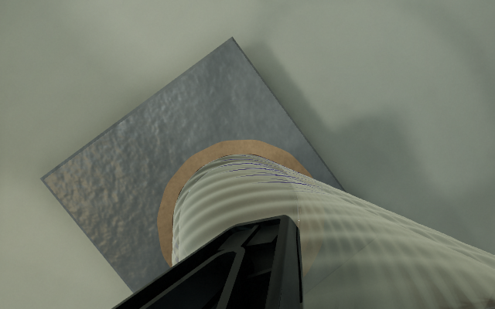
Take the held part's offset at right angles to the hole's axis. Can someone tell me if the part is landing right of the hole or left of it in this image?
It's landing left of it.

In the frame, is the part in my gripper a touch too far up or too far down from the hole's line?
up

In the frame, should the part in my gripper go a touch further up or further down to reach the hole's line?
down

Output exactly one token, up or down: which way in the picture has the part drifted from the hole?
up

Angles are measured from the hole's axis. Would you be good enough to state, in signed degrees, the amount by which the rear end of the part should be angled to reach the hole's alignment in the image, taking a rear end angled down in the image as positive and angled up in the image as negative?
-9°

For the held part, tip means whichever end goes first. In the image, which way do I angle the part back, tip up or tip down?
Tip down

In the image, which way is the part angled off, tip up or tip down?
Tip up

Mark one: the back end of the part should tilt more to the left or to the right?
left

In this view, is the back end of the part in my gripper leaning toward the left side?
No

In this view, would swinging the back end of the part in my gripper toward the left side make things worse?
No
